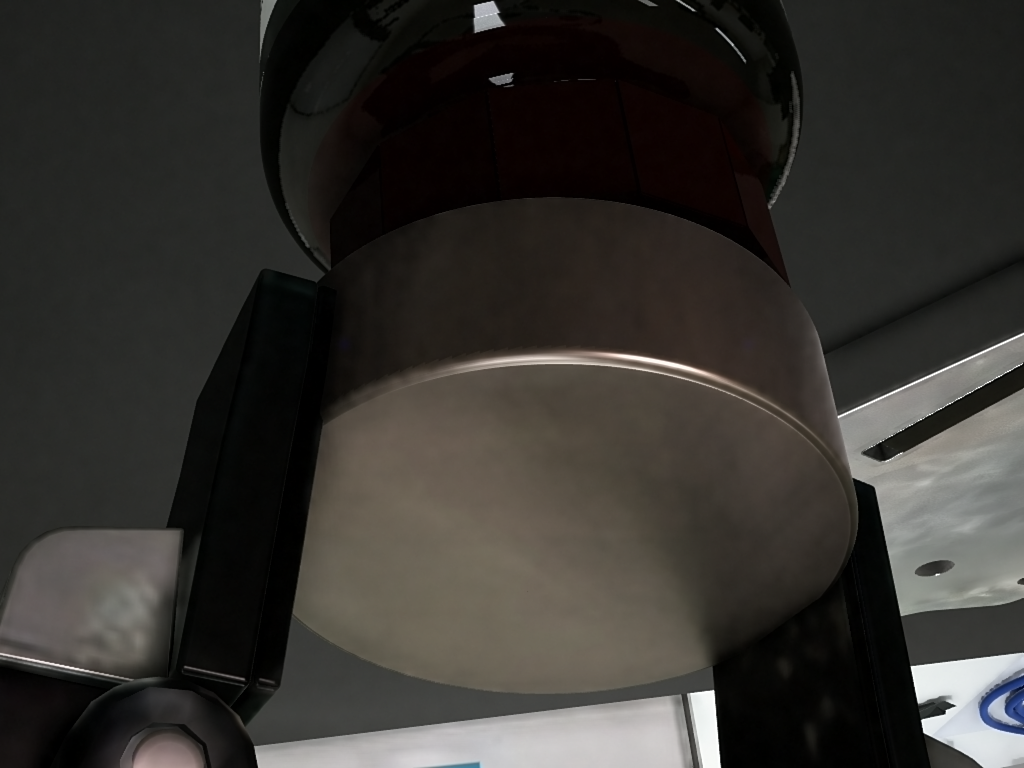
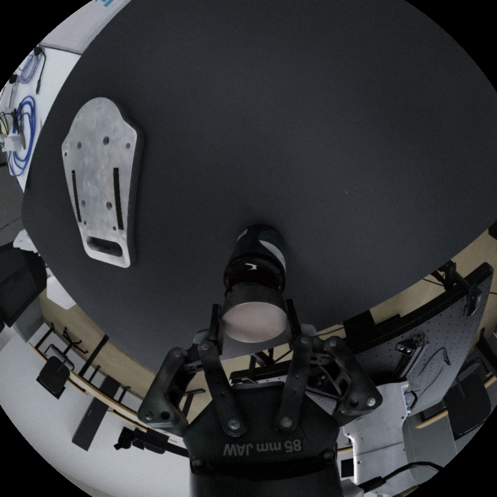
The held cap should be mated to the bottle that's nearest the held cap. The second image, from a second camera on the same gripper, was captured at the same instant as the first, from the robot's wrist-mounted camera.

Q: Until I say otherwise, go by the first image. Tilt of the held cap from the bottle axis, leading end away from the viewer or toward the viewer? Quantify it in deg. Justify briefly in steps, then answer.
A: Leading end at [546, 404]
10 mm back along its center line: [548, 486]
If it were straight, that would be at [559, 493]
The difference has a component of 7.1 px toward the viewer
At about 4.88 px/mm, that's 7.1 / 4.88 = 1.5 mm
Its back end leans asin(1.5 / 10) = 9° that way, so its leading end points away from the viewer
Final answer: away, 9 deg
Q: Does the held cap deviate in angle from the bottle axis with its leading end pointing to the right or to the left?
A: right
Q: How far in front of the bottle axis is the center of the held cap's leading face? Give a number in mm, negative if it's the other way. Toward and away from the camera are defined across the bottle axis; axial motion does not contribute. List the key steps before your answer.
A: The first image: leading end at [546, 404], bottle at [563, 346]
The second image: leading end at [253, 308], bottle at [250, 300]
Let g be the gap along the axis, d the offset away from the first image's camera, and s the offset to the right in the first image
s ≈ -2.5 mm
In the first image it looks 5.6 mm out along the axis: 0.83 g + 0.56 d + 0.01 s = 5.6
In the second image it looks 6.1 mm out along the axis: 0.68 g - 0.52 d + 0.52 s = 6.1
Solving: g = 8.7 mm, d = -2.9 mm
Final answer: +2.9
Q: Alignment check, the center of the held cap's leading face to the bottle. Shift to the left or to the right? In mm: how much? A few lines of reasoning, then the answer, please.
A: Leading end at [546, 404], bottle at [563, 346]
Gap along the axis ≈ 8.7 mm
Pushed straight on, it lands at [537, 334]
Its miss has a component of 23.9 px to the left
Scale that way ≈ 9.55 px/mm
Offset = 23.9 / 9.55 = 2.5 mm
Final answer: right, 2.5 mm
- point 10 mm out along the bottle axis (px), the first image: [575, 427]
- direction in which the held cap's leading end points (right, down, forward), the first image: [0.00, -0.76, 0.65]
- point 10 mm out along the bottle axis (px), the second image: [249, 308]
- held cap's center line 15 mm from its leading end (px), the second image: [254, 322]
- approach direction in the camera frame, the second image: [0.13, -0.46, 0.88]
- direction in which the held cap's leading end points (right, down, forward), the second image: [-0.02, -0.52, 0.85]
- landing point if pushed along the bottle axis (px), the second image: [254, 301]
